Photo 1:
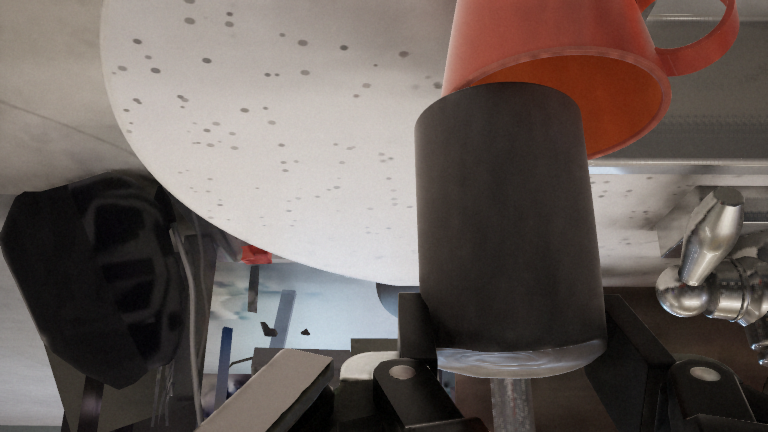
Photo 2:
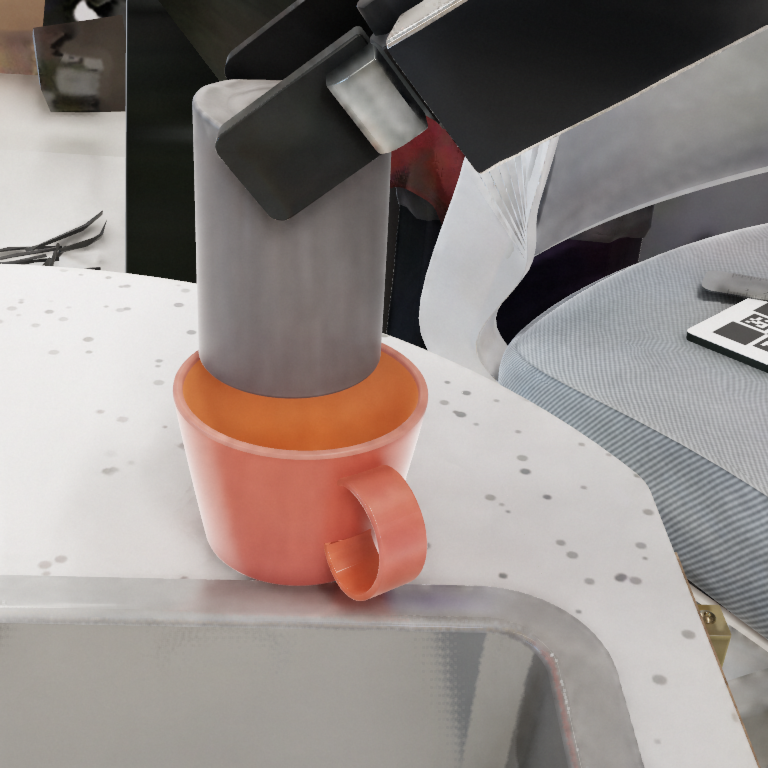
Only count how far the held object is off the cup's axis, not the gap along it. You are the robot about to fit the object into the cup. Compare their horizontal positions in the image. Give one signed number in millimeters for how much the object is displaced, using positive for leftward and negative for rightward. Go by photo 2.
+3 mm

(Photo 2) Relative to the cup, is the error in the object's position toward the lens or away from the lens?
Away from the lens
